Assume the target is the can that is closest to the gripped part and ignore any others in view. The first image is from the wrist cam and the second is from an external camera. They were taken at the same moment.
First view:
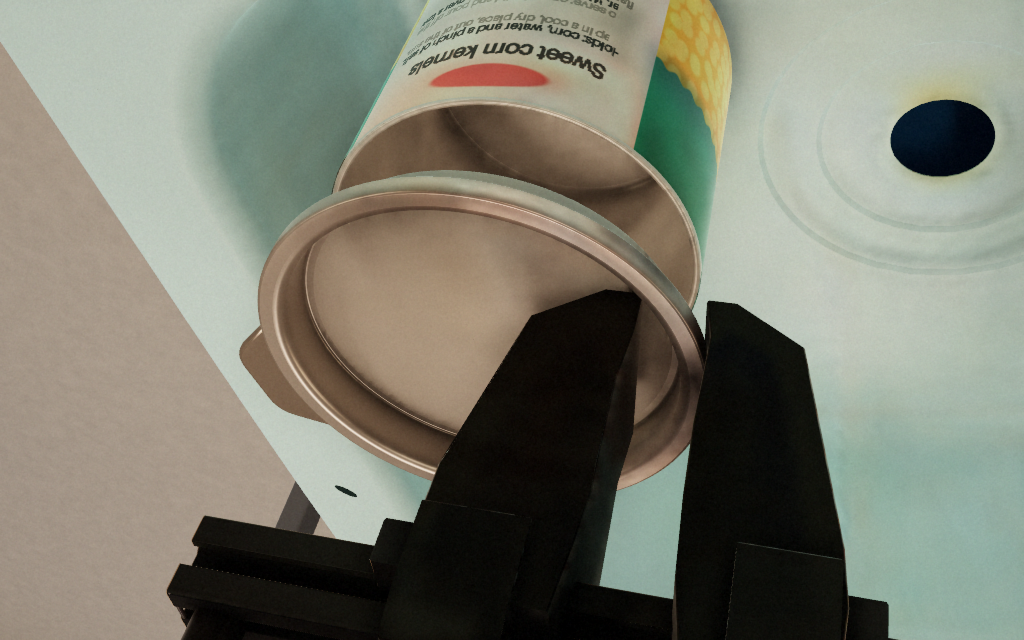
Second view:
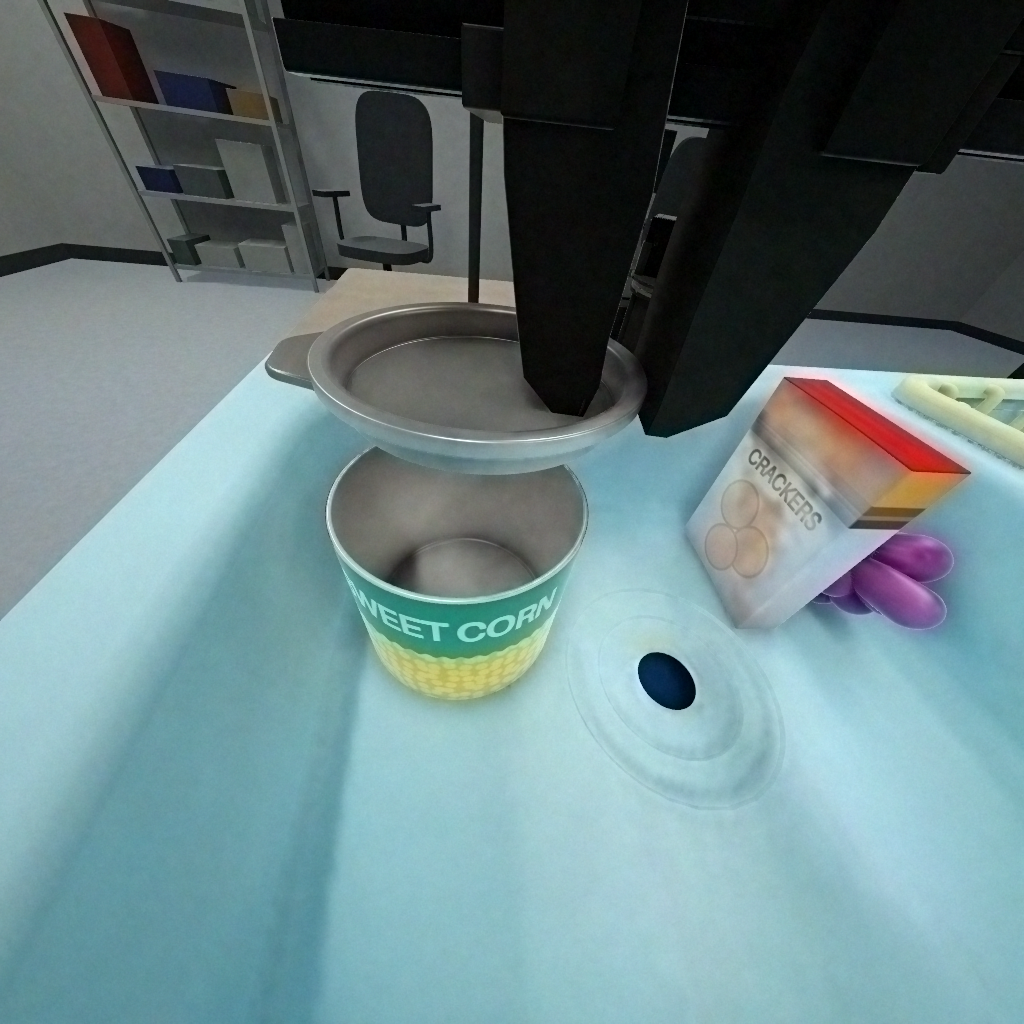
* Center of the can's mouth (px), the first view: (510, 257)
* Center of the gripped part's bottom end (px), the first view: (491, 320)
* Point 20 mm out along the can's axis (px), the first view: (480, 349)
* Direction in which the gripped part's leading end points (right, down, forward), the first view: [0.23, -0.72, 0.66]
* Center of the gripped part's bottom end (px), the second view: (484, 393)
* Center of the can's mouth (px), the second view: (463, 490)
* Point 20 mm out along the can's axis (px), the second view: (464, 414)
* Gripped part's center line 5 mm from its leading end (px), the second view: (484, 369)
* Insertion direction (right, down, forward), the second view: [-0.10, 0.71, 0.70]
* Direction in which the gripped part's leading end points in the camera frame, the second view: [-0.09, 0.70, 0.71]
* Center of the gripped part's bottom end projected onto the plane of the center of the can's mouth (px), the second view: (480, 472)
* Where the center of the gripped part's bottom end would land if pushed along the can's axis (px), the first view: (524, 222)
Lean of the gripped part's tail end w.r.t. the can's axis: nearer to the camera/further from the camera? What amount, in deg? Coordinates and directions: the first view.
Further, 1 degree
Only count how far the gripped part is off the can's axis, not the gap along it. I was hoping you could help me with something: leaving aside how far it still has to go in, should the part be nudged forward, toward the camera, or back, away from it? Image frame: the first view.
back
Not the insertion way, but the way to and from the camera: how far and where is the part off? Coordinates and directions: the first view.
8.1 mm too close to the camera
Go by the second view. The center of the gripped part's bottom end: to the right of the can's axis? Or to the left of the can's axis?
Right
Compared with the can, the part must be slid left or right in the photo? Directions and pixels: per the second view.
Left
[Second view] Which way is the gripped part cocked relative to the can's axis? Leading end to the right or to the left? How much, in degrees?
Right, 1 degree
